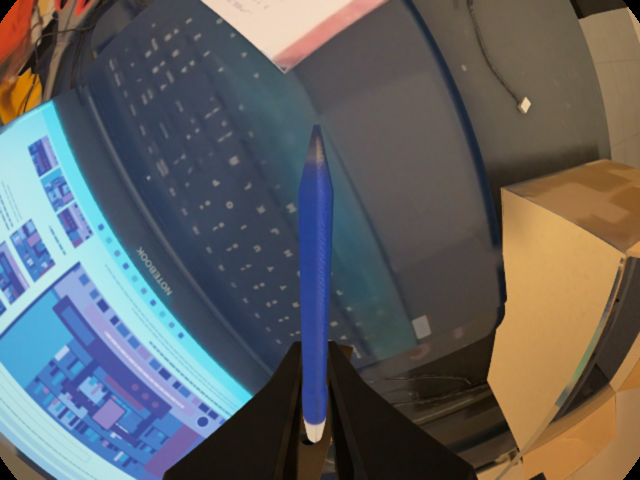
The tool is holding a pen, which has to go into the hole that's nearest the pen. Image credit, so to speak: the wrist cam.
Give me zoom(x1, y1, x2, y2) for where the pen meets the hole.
zoom(260, 380, 360, 480)
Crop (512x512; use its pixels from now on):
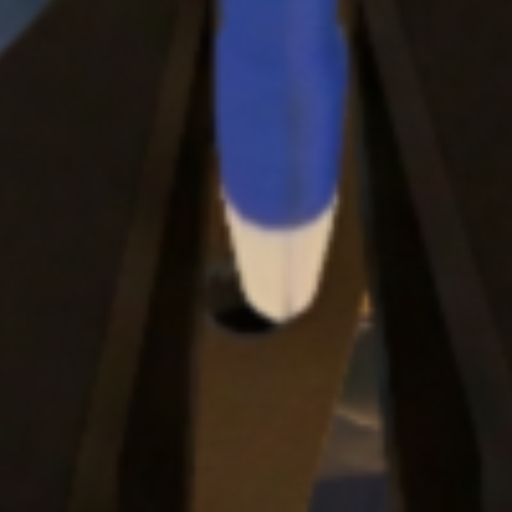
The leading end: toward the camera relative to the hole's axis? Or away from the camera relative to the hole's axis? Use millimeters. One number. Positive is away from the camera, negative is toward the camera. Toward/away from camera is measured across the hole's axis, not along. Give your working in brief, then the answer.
Leading end at (279, 311), hole at (248, 297)
Gap along the axis ≈ 0.3 mm
Pushed straight in, it lands at (279, 311)
Its miss has a component of 9.9 px toward the camera
Scale that way ≈ 6.97 px/mm
Offset = 9.9 / 6.97 = 1.4 mm
So: -1.4
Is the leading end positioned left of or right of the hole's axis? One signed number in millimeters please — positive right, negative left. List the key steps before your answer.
Leading end at (279, 311), hole at (248, 297)
Gap along the axis ≈ 0.3 mm
Pushed straight in, it lands at (279, 311)
Its miss has a component of 33.4 px right
Scale that way ≈ 8.35 px/mm
Offset = 33.4 / 8.35 = 4.0 mm
So: 4.0
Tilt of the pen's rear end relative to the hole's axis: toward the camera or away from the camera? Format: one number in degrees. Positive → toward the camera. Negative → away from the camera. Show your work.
If it were straight, the pen would be seen about 23° from end-on
It's seen about 23° from end-on
Its rear end leans 23 - 23 = 0°
So: 0
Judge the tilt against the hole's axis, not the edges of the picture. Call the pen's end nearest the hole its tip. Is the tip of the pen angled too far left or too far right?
Too far right
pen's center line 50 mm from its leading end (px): (279, 111)
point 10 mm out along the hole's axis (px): (252, 265)
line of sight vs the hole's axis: 24 degrees
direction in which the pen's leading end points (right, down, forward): [-0.01, 0.92, 0.40]
